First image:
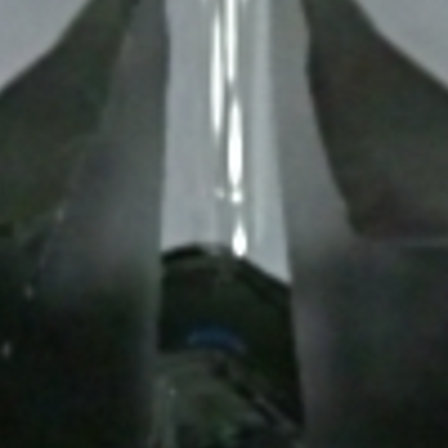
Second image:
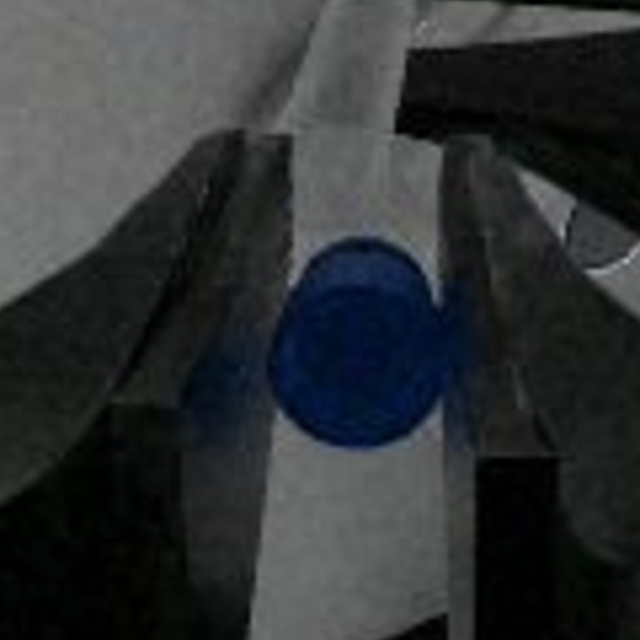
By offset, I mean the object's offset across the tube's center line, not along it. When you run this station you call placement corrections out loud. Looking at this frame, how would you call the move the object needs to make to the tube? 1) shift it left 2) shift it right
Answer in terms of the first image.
2
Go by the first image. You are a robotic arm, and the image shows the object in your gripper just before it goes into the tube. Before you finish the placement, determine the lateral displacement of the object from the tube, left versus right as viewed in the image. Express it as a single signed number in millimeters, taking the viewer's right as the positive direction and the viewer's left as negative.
-3.3 mm
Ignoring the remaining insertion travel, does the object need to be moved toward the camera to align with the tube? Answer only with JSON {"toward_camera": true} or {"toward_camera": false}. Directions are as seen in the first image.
{"toward_camera": false}
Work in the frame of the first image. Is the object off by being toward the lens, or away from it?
Toward the lens, 6.5 mm.
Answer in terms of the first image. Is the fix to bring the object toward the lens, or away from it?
Away from the lens, 6.5 mm.
